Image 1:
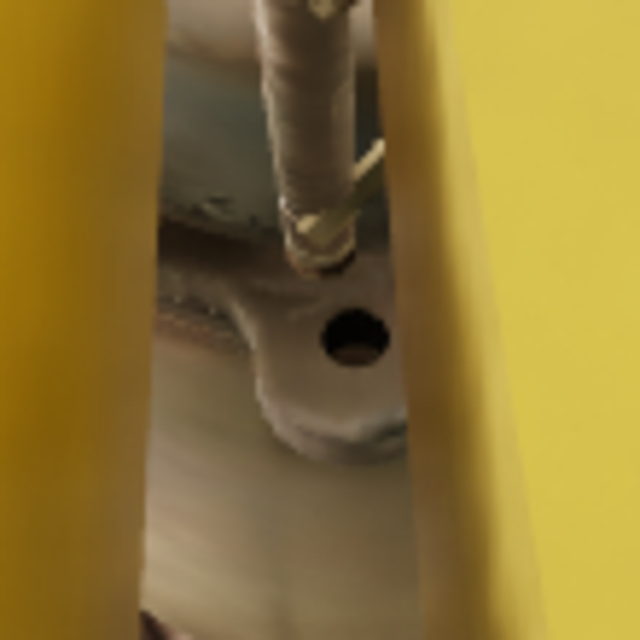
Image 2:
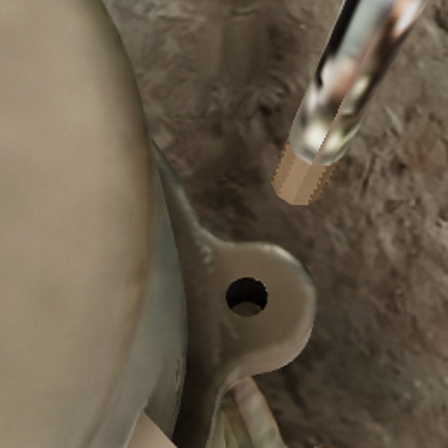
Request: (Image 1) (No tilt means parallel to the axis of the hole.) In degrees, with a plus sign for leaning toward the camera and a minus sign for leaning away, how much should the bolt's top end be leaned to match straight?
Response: -11°
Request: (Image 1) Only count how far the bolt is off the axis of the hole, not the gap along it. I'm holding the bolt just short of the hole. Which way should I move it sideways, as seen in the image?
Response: Right.
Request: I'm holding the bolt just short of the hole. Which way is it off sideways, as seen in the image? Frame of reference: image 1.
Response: Left.
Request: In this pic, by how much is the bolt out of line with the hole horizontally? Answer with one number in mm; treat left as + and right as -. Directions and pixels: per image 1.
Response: +2 mm
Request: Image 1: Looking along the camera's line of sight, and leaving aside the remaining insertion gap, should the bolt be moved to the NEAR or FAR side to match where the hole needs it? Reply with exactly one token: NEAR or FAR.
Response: FAR
